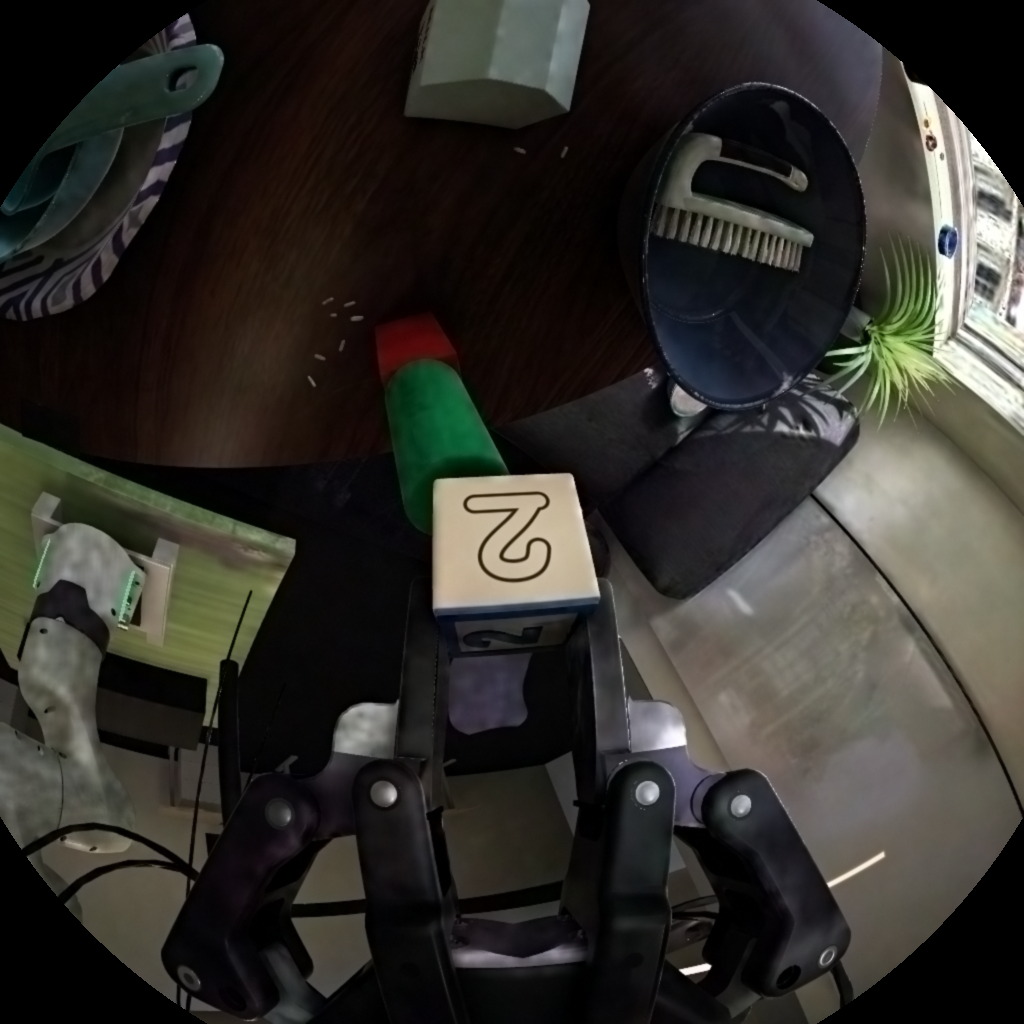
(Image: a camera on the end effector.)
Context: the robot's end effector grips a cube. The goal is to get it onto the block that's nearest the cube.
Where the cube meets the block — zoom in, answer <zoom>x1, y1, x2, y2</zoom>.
<zoom>380, 370, 680, 670</zoom>
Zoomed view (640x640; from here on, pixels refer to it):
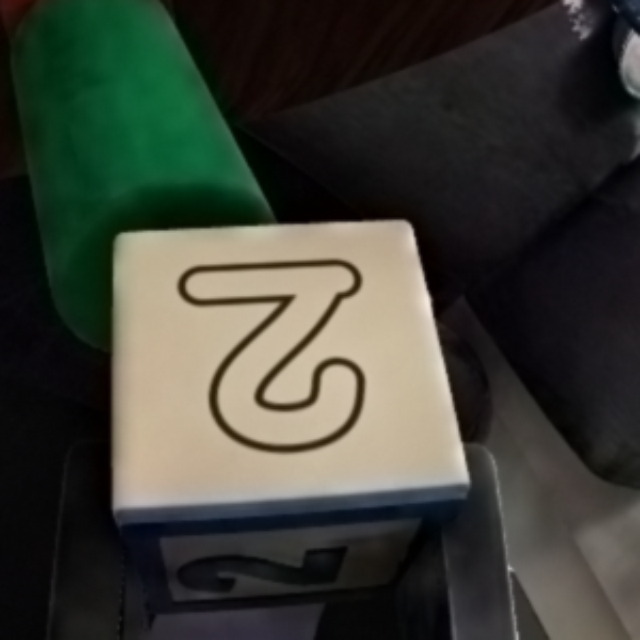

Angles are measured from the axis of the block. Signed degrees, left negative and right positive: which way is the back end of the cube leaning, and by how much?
-15°

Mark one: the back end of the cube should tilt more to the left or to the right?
right

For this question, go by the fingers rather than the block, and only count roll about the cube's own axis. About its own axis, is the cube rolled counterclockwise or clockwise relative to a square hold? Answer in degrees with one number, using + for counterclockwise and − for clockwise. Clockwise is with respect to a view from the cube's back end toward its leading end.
1

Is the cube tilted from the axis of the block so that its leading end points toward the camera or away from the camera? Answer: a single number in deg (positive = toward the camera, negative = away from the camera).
8

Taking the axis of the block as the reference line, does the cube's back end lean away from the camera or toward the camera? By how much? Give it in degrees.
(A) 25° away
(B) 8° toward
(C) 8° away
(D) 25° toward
C

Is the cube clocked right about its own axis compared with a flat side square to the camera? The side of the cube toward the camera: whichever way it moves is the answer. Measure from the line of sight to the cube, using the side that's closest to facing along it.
yes
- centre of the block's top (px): (171, 277)
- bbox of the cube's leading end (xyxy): [113, 215, 411, 381]
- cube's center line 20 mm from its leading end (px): (276, 466)
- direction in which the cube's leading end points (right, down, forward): [-0.10, -0.82, 0.57]
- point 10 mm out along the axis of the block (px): (192, 334)
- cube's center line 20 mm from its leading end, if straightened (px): (320, 440)
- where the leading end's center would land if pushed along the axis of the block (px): (238, 259)
